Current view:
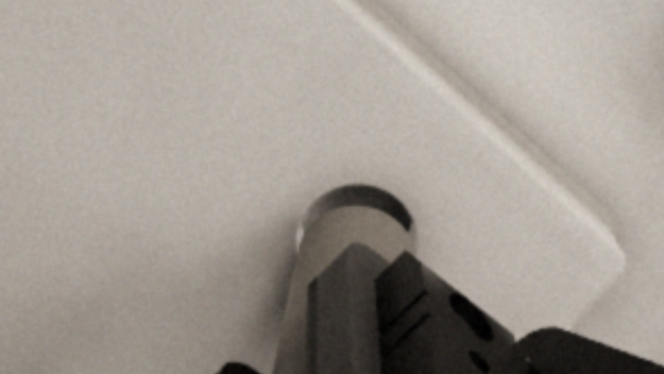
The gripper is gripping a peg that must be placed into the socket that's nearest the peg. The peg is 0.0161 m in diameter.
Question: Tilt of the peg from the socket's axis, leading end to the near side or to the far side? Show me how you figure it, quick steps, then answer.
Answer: If it were straight, the peg would be seen about 20° from end-on
It's seen about 28° from end-on
Its tail end leans 28 - 20 = 8° to the far side, so its leading end points to the near side
Final answer: Near side
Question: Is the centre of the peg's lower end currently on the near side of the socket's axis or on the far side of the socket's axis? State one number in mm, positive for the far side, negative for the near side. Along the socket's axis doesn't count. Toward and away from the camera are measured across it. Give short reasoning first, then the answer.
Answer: Leading end at (356, 257), socket at (357, 242)
Gap along the axis ≈ 5.1 mm
Pushed straight in, it lands at (356, 245)
Its miss has a component of 2.2 px to the far side
Scale that way ≈ 6.8 px/mm
Offset = 2.2 / 6.8 = 0.3 mm
Final answer: 0.3
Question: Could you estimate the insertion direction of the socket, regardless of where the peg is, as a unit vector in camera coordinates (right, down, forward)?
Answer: [-0.05, -0.20, 0.98]
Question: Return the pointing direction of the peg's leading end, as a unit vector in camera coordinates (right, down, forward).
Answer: [0.02, -0.34, 0.94]
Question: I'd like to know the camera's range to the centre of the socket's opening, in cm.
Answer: 20.0 cm
